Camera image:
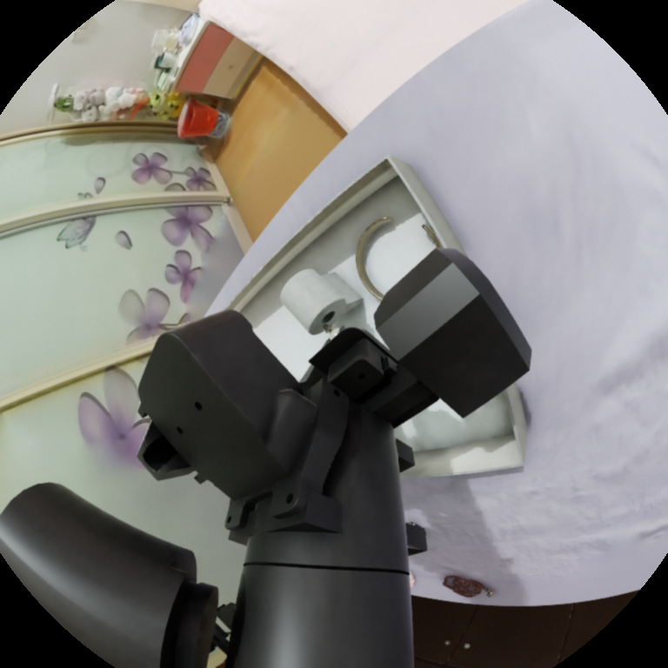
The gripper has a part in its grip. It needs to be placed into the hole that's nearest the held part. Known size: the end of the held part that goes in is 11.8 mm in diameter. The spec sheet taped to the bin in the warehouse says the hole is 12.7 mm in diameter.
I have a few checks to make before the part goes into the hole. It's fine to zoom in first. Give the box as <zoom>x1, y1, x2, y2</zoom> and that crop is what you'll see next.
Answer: <zoom>260, 280, 360, 380</zoom>
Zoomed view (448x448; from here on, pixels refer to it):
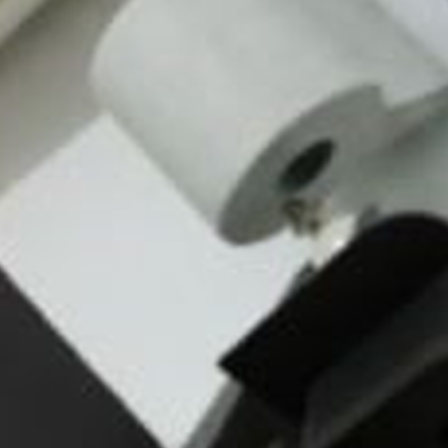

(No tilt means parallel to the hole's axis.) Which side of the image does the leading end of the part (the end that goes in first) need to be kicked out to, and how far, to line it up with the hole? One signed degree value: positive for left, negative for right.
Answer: -7°

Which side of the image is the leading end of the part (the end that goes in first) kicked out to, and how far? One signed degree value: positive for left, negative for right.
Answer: 7°
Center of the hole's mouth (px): (305, 168)
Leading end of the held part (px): (287, 203)
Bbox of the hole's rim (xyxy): [274, 139, 334, 197]
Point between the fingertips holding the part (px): (360, 259)
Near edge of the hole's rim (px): (295, 157)
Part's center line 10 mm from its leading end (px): (333, 240)
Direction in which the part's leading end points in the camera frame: [-0.75, -0.61, 0.26]
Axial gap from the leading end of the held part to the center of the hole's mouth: 1.3 mm
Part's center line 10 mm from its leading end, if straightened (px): (327, 245)
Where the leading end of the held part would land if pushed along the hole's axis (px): (282, 197)
